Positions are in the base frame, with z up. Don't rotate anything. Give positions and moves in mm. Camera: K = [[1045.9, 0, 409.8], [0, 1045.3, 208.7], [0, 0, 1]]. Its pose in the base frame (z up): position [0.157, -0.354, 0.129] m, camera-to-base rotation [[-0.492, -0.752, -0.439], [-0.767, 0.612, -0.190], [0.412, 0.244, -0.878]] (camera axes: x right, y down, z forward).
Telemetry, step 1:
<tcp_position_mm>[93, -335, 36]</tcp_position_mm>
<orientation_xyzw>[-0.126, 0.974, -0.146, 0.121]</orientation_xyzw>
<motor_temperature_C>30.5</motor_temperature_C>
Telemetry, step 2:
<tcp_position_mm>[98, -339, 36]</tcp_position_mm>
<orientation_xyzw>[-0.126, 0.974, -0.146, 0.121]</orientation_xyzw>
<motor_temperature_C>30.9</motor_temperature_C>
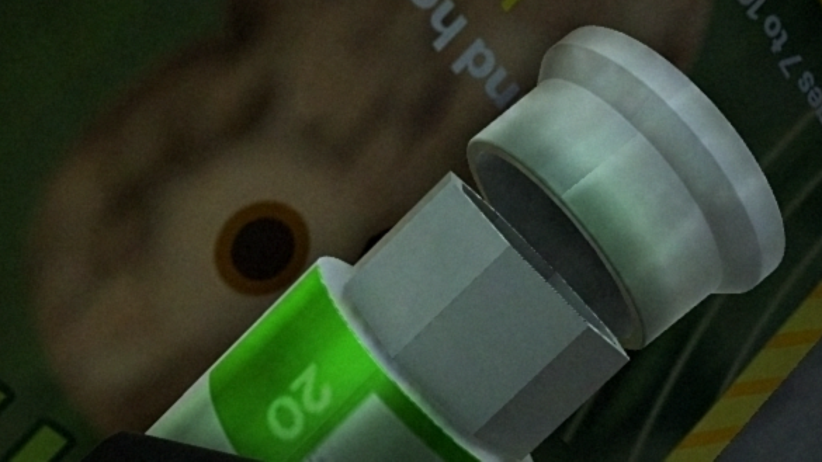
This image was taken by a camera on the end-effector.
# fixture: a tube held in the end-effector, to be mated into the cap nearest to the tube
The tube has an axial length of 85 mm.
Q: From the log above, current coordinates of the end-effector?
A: [98, -339, 36]
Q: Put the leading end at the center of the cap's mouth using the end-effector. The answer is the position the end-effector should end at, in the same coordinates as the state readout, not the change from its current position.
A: [89, -346, 22]
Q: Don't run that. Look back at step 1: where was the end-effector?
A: [93, -335, 36]
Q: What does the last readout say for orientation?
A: [-0.126, 0.974, -0.146, 0.121]
